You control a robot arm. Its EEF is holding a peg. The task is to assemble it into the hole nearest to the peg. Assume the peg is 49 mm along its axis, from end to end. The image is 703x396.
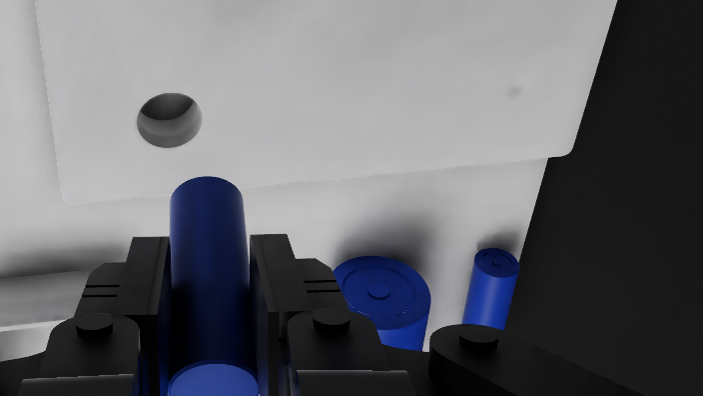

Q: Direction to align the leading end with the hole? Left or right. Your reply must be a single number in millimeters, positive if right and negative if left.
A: -5

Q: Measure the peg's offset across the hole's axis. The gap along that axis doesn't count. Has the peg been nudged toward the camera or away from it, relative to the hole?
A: Toward it

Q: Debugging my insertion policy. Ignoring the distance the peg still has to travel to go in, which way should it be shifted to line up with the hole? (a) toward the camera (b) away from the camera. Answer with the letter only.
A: b

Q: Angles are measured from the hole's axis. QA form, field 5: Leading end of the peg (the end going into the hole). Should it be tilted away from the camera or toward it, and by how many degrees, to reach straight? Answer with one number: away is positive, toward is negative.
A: 2°

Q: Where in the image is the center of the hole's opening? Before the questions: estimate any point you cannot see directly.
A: (169, 121)

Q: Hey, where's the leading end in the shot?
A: (206, 203)

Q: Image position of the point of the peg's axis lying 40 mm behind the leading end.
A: (212, 349)

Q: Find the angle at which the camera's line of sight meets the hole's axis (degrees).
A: 34 degrees

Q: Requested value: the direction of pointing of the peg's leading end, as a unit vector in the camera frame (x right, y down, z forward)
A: [-0.04, -0.61, 0.79]

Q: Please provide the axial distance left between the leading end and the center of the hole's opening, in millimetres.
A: 42 mm

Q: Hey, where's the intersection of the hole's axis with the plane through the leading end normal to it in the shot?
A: (189, 222)

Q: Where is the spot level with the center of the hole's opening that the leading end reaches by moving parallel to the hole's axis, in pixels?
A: (183, 103)
